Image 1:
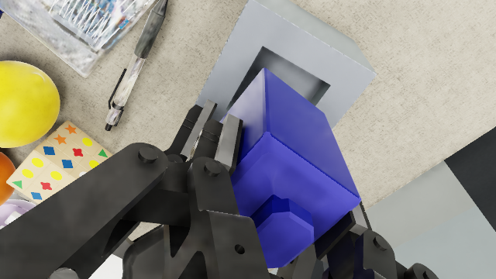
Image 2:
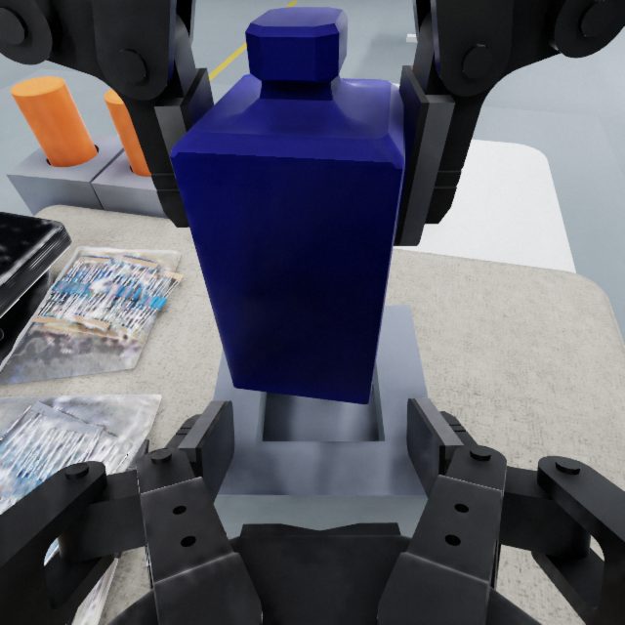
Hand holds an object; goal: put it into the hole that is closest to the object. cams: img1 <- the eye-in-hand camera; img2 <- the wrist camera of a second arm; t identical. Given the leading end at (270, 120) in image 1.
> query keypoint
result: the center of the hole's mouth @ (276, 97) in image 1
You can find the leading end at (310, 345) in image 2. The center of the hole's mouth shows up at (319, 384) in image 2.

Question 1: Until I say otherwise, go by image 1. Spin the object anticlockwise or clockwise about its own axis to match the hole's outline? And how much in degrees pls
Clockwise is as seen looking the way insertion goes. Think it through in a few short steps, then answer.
Across its leading end, its midline runs from (238, 97) to (299, 141)
Matched to the hole, that would run from (235, 102) to (303, 137)
So it's rolled about 9° clockwise
Answer: 9° anticlockwise
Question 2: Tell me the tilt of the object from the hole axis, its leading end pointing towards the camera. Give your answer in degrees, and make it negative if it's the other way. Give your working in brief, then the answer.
If it were straight, the object would be seen about 28° from end-on
It's seen about 24° from end-on
Its rear end leans 28 - 24 = 4° nearer to the camera, so its leading end points further from the camera
Answer: -4
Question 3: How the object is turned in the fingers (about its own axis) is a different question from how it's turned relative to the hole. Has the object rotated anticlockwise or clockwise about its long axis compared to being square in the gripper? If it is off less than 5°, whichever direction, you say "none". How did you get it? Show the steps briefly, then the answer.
Across its leading end, its midline runs from (238, 97) to (299, 141)
Square in the fingers, that would run from (235, 102) to (303, 136)
So it's rolled about 10° clockwise
Answer: clockwise
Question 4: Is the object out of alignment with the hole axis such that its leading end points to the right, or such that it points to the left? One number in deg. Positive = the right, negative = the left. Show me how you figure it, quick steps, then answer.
Leading end at (270, 120)
50 mm back along its center line: (273, 167)
If it were straight, that would be at (268, 174)
The difference has a component of 4.9 px to the right
At about 2.29 px/mm, that's 4.9 / 2.29 = 2.1 mm
Its rear end leans asin(2.1 / 50) = 2° that way, so its leading end points to the left
Answer: -2
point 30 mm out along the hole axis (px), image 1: (276, 119)
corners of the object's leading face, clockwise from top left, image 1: (264, 65), (326, 114), (275, 167), (215, 126)
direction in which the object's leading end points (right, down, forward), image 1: [0.03, -0.46, 0.89]
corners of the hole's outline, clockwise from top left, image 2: (266, 337), (373, 336), (385, 442), (255, 442)
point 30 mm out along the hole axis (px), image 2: (319, 342)
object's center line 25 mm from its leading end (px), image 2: (308, 293)
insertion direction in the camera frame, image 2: [0.02, 0.65, 0.76]
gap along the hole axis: 30.6 mm
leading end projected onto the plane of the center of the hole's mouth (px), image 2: (312, 388)
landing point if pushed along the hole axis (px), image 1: (271, 97)
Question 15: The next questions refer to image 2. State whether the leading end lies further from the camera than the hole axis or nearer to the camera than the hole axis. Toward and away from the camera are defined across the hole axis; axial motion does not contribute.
nearer
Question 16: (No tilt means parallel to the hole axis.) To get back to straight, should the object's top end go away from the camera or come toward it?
Toward
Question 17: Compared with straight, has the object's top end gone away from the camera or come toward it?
Away
